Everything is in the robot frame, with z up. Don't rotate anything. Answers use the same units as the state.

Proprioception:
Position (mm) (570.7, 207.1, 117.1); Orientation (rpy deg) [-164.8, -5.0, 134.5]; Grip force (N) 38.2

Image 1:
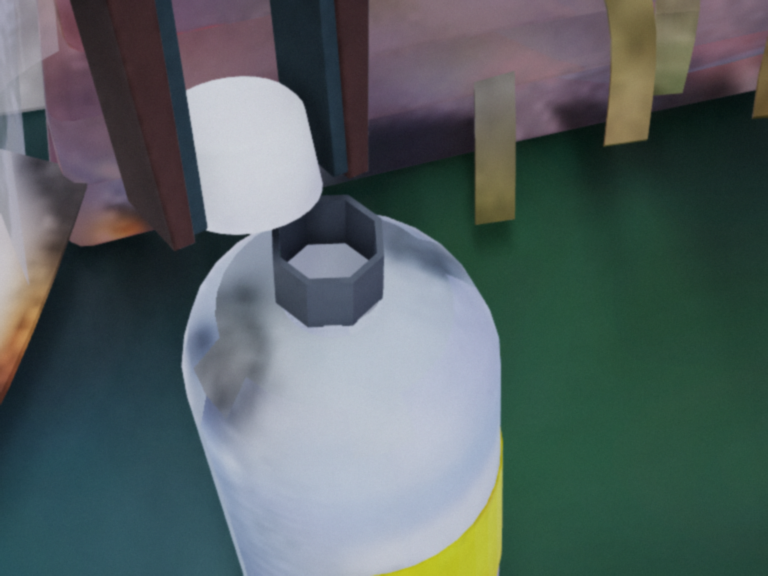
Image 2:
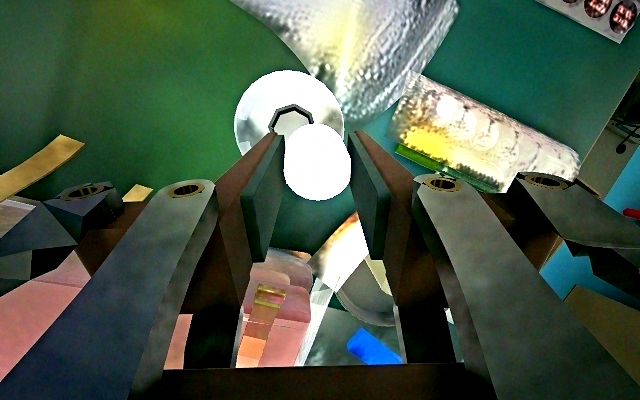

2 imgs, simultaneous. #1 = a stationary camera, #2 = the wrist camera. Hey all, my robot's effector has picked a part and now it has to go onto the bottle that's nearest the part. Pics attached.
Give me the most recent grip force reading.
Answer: 38.2 N
